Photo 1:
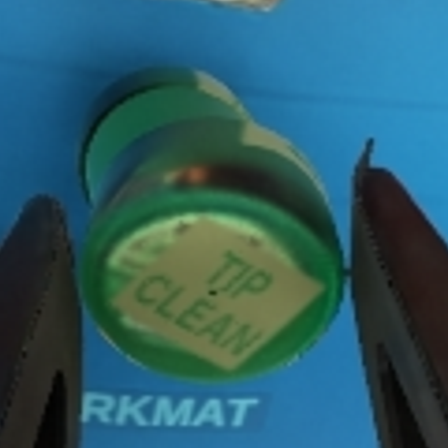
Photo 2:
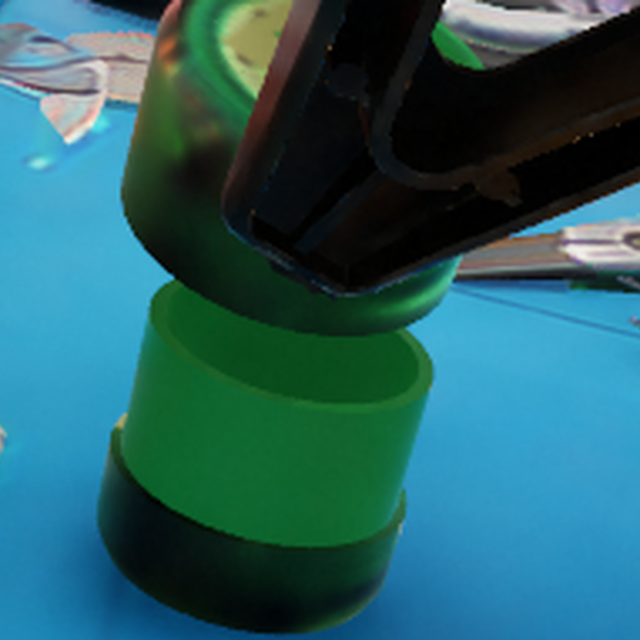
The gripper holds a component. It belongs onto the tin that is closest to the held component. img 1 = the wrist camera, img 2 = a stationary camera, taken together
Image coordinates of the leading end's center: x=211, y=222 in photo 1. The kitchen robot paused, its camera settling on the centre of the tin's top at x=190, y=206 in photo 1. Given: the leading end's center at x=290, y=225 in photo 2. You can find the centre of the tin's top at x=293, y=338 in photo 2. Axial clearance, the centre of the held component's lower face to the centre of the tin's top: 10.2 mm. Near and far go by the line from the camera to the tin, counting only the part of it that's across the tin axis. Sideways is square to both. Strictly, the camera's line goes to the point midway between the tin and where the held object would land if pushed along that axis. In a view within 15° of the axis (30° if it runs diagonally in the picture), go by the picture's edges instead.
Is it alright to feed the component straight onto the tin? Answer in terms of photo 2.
Not yet. Tilt the component's rear end 3 degrees left and 11 degrees away from the camera, pivoting on its leading end. Move the component 2.7 mm right. Then guide it straight on.
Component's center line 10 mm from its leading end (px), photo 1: x=212, y=261
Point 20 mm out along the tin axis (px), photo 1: x=223, y=277
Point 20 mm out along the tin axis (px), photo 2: x=345, y=129
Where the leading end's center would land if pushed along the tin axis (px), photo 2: x=264, y=330
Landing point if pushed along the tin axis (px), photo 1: x=195, y=189
